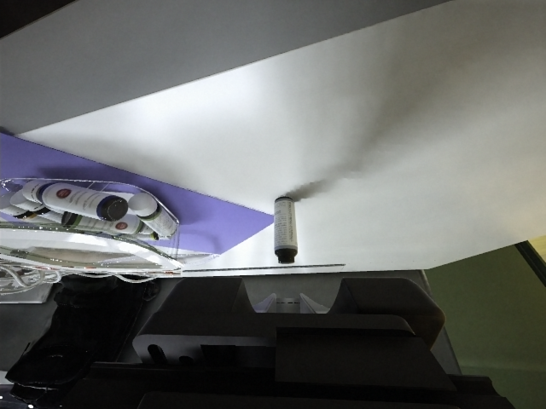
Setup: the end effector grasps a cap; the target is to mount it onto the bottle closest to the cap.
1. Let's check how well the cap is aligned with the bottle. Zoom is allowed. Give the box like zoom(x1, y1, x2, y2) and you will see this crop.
zoom(230, 230, 330, 330)
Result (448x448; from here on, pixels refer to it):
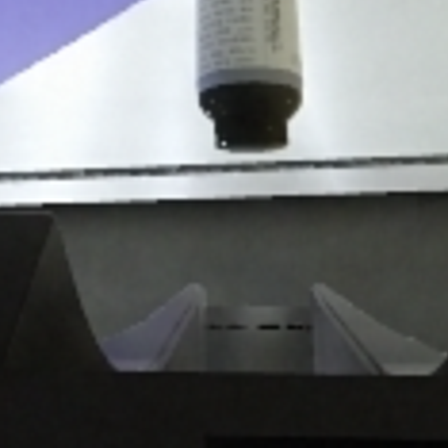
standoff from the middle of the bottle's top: 3.06 cm
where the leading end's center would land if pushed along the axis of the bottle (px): (251, 144)
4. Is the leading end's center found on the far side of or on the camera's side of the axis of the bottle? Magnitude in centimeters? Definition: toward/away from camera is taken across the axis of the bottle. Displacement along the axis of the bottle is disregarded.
Unclear from this view: somewhere between 1.30 cm to the camera's side and 0.50 cm to the far side. I'd look again from closer, or from another side.
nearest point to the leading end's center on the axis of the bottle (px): (257, 307)
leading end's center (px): (257, 307)
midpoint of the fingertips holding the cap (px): (251, 302)
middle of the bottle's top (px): (251, 145)
